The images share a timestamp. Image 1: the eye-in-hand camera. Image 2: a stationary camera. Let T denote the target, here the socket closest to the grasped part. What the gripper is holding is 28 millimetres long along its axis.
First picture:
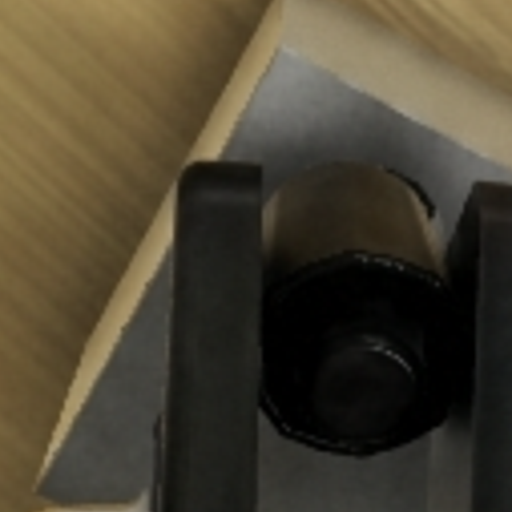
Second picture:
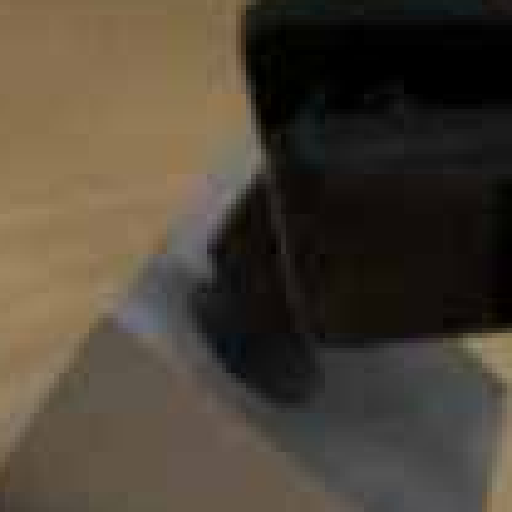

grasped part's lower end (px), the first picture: x=343, y=241
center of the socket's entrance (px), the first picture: x=350, y=255
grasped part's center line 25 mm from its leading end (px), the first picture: x=360, y=374
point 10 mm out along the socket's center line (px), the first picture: x=353, y=291
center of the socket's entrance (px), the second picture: x=261, y=345
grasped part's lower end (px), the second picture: x=266, y=296
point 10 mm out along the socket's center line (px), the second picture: x=305, y=291
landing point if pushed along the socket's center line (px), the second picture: x=234, y=336
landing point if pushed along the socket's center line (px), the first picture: x=342, y=216
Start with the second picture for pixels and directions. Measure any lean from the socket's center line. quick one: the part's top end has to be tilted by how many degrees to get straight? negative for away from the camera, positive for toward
+5°
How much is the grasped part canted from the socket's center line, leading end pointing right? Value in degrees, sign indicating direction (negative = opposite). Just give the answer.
-3
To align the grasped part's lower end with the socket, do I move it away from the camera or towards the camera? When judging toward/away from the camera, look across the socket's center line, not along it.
away
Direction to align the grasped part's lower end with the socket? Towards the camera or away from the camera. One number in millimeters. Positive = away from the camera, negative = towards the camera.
+2.8
